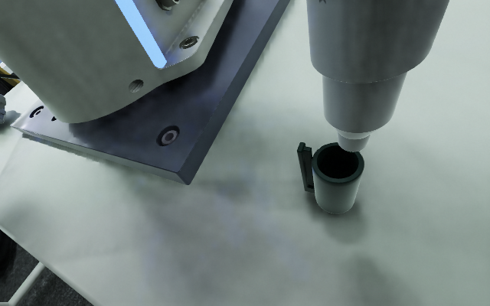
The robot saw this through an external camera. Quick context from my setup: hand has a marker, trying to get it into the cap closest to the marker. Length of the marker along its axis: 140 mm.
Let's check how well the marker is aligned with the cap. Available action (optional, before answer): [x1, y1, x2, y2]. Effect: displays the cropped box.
[260, 70, 460, 270]
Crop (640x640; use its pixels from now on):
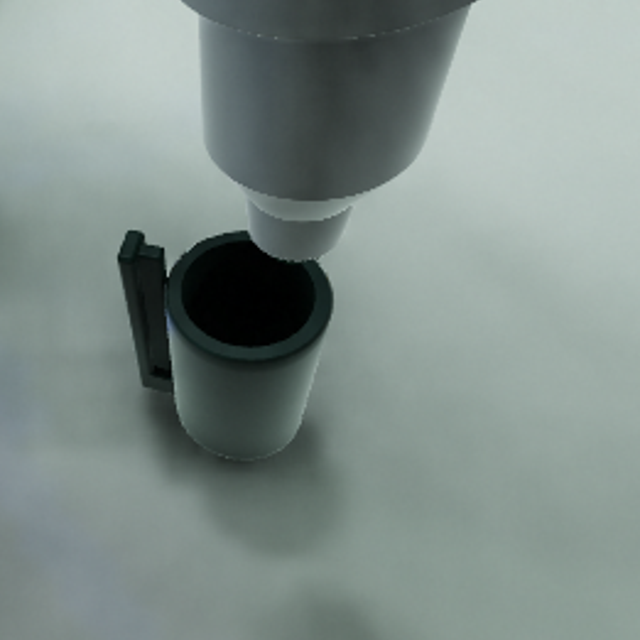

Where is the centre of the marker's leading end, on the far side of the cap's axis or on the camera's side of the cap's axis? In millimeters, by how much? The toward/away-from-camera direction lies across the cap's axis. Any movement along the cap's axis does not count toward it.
Camera's side, 6.3 mm

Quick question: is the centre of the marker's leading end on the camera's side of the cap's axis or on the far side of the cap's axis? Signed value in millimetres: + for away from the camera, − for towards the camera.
-6.3

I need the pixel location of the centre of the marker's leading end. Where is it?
x=290, y=254

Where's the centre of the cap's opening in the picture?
x=245, y=292

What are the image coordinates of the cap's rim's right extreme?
x=315, y=298

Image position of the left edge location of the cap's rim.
x=180, y=286

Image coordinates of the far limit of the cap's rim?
x=251, y=241

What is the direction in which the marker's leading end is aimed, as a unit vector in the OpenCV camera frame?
[0.30, 0.56, 0.77]

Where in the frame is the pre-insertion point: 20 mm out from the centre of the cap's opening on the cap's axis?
x=251, y=177

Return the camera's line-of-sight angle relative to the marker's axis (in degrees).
35°

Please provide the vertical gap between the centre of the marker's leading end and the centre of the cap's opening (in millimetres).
17.5 mm

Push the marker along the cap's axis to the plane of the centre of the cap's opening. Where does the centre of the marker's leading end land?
x=278, y=346

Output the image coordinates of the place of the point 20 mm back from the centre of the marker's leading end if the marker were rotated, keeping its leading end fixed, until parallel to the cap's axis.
x=315, y=79
